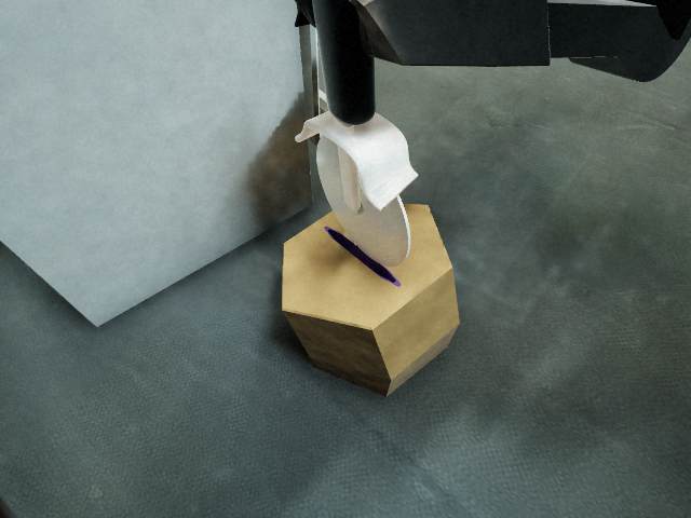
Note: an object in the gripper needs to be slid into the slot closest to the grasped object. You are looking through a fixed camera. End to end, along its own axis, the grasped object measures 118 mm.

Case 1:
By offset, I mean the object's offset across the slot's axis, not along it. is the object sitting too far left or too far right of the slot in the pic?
too far right

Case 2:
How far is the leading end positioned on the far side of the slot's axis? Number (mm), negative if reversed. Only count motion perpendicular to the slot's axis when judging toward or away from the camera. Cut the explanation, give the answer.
-1.4

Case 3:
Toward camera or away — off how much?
1.4 mm toward the camera.

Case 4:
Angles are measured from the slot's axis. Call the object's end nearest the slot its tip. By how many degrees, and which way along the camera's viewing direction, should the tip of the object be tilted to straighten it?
7° toward the camera

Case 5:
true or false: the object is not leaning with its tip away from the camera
false

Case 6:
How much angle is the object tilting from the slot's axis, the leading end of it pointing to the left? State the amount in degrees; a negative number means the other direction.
9

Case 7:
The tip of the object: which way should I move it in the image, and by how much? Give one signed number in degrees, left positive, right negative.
-9°
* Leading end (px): [363, 250]
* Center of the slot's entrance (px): [358, 253]
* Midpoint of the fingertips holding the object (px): [314, 11]
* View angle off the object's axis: 41°
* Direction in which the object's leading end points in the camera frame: [0.09, 0.64, 0.76]
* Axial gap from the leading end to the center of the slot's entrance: 1.7 mm
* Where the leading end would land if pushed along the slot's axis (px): [364, 254]
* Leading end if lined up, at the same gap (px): [357, 249]
